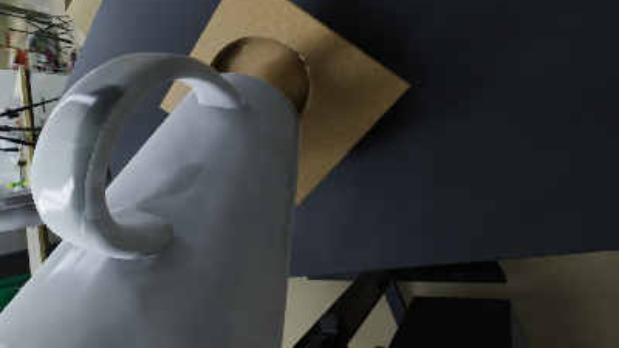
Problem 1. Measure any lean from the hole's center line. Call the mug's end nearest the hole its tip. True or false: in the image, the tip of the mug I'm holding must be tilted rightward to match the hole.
False
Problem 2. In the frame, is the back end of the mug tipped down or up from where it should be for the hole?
down
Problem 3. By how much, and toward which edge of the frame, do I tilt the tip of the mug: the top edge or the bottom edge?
26° toward the bottom edge
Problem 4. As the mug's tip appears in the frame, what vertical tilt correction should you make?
Tip tilted down
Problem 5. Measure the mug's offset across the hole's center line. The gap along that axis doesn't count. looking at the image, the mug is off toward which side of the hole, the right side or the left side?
the left side
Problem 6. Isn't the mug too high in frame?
No
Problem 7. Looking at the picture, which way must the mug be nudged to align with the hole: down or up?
Up
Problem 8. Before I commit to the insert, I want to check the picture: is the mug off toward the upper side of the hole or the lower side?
It's off toward the lower side in the picture.
